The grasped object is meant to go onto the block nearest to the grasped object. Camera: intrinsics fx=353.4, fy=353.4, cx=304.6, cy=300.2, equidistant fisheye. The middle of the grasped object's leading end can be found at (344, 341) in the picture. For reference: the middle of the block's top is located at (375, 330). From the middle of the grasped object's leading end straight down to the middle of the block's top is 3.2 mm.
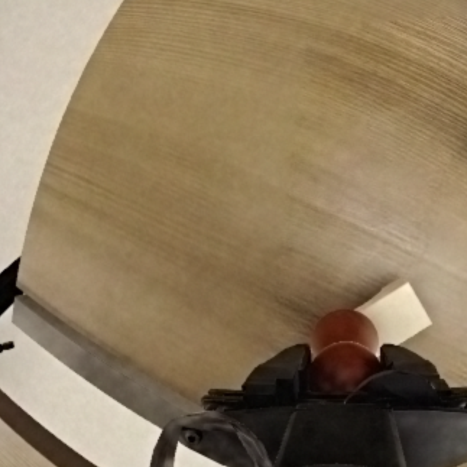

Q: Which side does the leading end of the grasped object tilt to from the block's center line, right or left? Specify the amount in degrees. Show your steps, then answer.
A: Leading end at (344, 341)
50 mm back along its center line: (345, 373)
If it were straight, that would be at (344, 373)
The difference has a component of 1.3 px right
At about 2.27 px/mm, that's 1.3 / 2.27 = 0.6 mm
Its rear end leans asin(0.6 / 50) = 1° that way, so its leading end points left
=> 1 deg left
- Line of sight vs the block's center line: 15 deg
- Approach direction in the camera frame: [0.11, -0.17, 0.98]
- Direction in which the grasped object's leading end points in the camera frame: [0.10, -0.16, 0.98]
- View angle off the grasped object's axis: 16 deg
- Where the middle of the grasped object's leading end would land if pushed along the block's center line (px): (344, 340)
